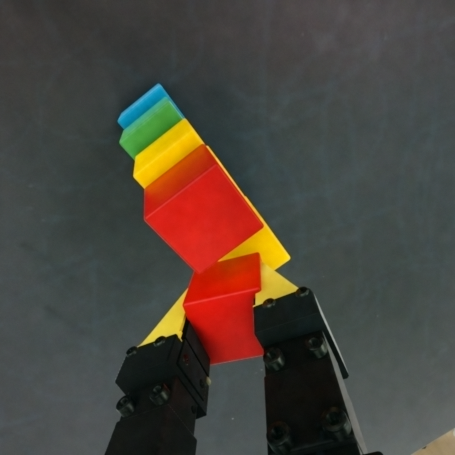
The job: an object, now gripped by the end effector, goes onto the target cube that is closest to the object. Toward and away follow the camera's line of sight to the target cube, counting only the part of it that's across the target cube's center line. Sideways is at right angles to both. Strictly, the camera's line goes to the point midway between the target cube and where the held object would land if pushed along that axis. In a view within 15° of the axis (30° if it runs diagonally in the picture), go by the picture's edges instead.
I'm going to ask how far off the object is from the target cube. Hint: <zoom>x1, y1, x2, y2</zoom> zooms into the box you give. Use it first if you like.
<zoom>100, 190, 340, 430</zoom>
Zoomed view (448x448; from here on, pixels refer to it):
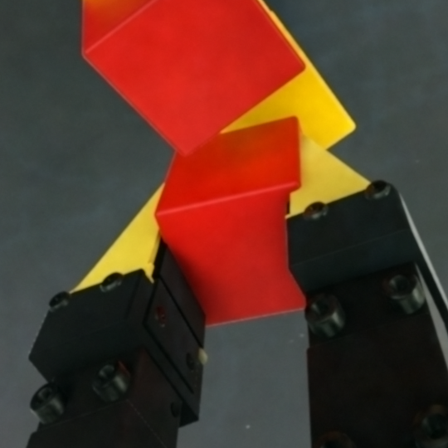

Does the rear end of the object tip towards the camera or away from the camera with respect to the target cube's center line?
Towards

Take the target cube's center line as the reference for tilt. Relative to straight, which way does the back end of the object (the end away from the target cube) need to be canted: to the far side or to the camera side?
Far side

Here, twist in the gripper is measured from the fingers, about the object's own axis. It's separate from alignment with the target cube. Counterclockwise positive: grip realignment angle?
+8°

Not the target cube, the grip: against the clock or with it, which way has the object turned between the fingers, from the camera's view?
with

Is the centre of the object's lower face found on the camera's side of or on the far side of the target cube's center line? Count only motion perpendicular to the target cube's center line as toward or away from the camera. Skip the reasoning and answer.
Far side

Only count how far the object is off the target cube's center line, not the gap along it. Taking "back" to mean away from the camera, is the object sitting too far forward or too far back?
too far back

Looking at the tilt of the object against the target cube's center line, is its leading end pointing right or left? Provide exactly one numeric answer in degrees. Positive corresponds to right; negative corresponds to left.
14

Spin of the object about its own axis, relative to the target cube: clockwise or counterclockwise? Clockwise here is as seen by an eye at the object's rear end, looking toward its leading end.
Clockwise

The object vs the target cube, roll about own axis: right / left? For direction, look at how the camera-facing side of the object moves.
Right

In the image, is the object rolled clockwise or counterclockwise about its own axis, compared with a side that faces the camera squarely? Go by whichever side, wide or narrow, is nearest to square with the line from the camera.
Counterclockwise

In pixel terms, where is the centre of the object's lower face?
(254, 180)

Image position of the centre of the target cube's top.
(284, 125)

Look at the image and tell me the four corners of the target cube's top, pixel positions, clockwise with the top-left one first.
(203, 122), (302, 51), (358, 129), (267, 192)

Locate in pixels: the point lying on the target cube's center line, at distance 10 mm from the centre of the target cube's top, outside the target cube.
(295, 147)

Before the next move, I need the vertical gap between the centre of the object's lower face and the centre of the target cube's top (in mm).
11 mm

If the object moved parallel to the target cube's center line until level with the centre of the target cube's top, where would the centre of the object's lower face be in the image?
(244, 155)
